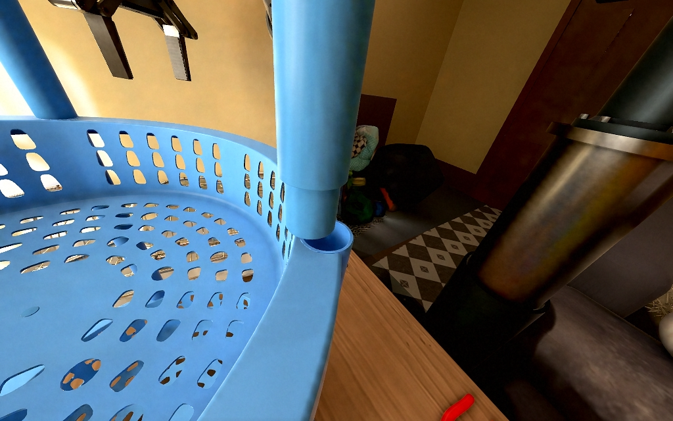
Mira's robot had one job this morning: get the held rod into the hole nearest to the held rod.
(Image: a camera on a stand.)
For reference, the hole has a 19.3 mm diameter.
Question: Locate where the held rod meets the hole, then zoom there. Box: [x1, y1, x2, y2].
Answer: [100, 0, 470, 370]
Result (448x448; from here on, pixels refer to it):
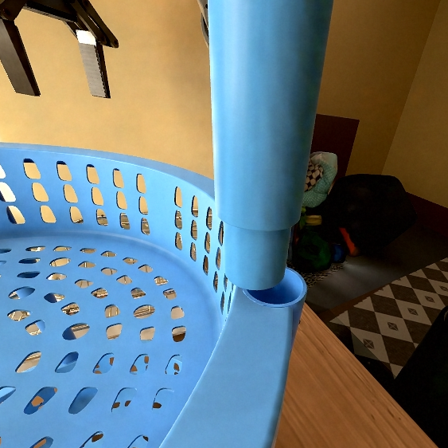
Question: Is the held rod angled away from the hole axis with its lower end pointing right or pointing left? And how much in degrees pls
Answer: right, 1.0°
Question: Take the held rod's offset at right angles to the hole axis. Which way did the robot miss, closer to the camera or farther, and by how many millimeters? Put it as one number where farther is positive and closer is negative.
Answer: -7.4 mm
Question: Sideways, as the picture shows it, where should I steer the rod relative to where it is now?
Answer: Further right
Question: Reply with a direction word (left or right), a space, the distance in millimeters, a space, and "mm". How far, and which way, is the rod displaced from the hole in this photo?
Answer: left 6.3 mm
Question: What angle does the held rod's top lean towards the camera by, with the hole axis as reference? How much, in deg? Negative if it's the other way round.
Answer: -2.8
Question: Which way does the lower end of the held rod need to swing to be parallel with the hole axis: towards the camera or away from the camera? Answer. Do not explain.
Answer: away
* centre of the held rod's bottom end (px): (255, 272)
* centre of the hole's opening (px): (274, 283)
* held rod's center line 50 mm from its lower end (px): (268, 54)
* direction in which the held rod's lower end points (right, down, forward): [-0.11, 0.86, 0.50]
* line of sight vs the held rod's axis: 55.2°
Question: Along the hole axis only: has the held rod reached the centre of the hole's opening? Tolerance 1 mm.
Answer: no
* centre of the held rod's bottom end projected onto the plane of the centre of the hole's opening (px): (253, 296)
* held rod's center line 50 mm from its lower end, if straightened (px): (272, 52)
